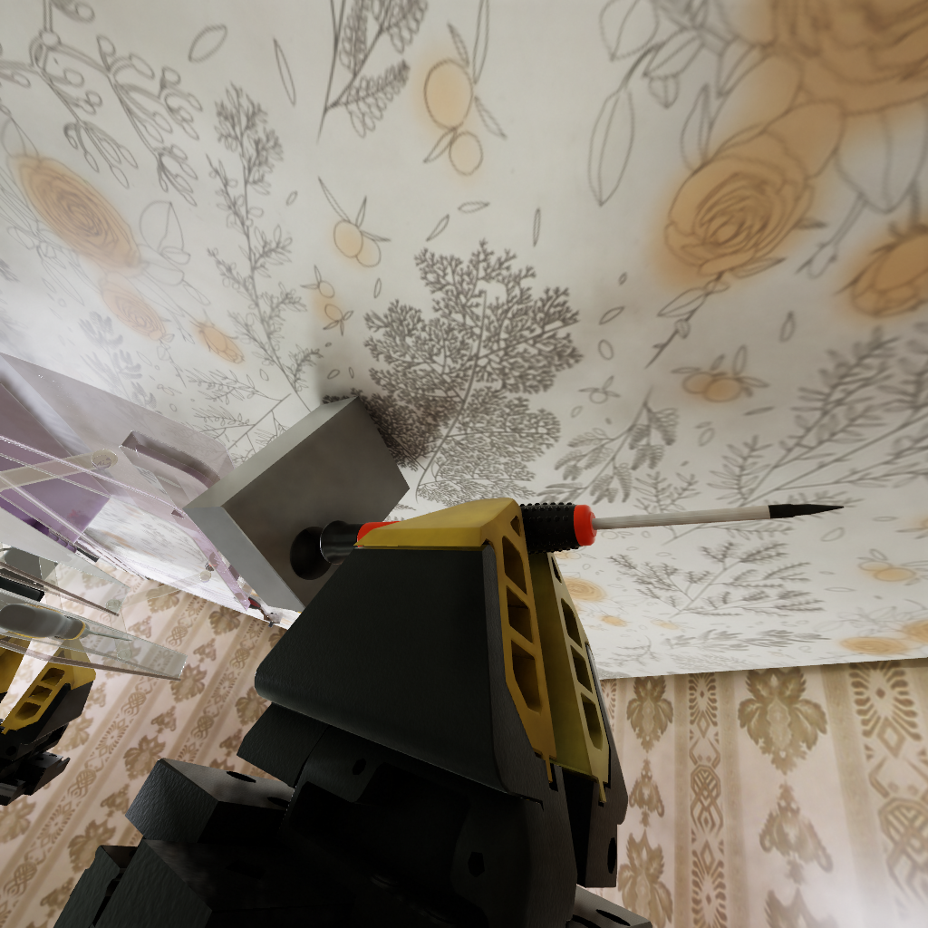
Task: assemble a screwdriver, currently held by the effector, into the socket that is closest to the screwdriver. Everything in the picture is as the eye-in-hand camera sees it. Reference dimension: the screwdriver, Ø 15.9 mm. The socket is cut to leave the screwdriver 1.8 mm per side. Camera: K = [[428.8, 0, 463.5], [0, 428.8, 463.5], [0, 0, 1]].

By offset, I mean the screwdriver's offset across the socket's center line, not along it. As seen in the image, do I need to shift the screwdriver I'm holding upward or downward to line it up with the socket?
downward
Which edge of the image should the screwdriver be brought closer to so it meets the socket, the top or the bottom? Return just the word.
bottom
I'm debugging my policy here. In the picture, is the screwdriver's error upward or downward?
Upward
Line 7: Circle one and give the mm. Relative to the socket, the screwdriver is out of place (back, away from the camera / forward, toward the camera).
Back, away from the camera, 2.6 mm
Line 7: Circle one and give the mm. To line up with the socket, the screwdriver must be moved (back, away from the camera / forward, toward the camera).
Forward, toward the camera, 2.6 mm
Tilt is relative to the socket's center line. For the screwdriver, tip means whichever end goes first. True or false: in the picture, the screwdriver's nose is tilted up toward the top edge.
False
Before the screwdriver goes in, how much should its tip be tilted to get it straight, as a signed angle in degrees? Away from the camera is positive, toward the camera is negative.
+3°
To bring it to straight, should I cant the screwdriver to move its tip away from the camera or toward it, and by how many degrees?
Tip away from the camera, 3°
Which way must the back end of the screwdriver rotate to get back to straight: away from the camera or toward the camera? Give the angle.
Toward the camera, 3°
